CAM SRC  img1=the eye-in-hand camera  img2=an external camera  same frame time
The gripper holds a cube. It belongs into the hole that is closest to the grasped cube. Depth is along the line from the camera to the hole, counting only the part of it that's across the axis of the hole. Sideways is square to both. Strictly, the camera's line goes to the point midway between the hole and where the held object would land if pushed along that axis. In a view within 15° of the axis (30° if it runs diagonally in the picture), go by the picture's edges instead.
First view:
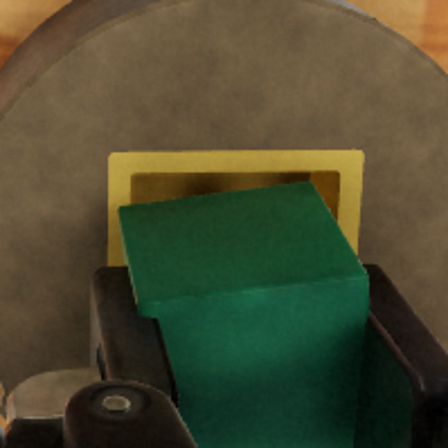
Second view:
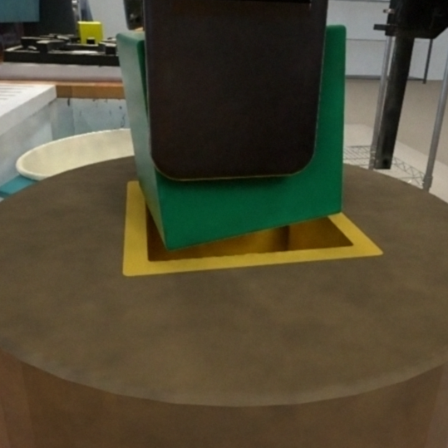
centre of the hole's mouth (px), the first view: [231, 269]
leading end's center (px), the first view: [222, 277]
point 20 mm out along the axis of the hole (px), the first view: [258, 326]
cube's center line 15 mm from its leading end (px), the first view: [240, 329]
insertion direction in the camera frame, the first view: [-0.02, -0.26, 0.97]
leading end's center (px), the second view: [231, 199]
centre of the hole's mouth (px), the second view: [236, 212]
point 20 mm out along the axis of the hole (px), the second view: [239, 100]
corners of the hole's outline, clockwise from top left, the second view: [144, 185], [292, 179], [355, 245], [147, 262]
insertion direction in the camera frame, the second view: [-0.04, 0.93, 0.36]
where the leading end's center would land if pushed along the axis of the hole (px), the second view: [231, 208]
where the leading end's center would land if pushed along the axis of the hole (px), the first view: [220, 273]
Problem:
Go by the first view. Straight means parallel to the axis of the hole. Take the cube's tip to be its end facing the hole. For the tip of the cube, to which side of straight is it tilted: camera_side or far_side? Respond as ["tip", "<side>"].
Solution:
["tip", "camera_side"]
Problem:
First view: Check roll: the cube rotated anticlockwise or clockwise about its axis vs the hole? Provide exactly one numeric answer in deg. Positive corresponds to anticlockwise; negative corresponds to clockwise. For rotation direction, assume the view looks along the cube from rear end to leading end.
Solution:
7.4
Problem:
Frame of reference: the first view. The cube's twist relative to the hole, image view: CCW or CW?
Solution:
CCW
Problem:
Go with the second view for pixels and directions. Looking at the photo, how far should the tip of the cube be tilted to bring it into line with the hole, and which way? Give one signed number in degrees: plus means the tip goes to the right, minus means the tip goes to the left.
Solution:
-5.4°
